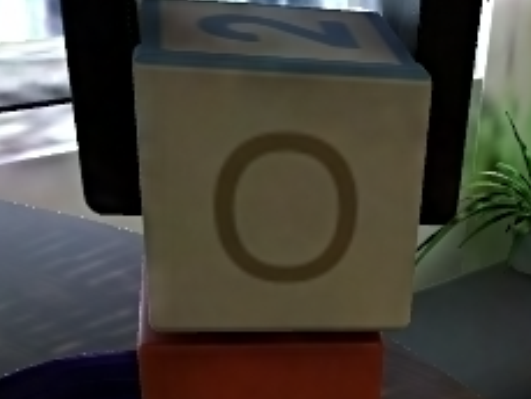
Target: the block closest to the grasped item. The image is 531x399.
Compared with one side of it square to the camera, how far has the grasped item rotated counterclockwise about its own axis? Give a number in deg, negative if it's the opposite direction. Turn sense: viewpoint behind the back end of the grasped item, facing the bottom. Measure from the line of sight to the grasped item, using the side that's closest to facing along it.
5

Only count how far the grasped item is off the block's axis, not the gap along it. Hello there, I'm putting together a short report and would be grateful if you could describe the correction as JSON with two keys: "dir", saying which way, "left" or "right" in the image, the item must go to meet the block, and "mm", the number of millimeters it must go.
{"dir": "left", "mm": 2}
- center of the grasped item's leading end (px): [272, 281]
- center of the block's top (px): [257, 291]
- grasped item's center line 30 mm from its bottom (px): [275, 34]
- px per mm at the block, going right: 7.8
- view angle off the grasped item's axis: 66°
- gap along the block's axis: 2 mm
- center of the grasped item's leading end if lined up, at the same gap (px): [257, 277]
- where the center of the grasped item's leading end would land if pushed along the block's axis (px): [272, 295]
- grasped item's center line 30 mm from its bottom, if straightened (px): [271, 34]
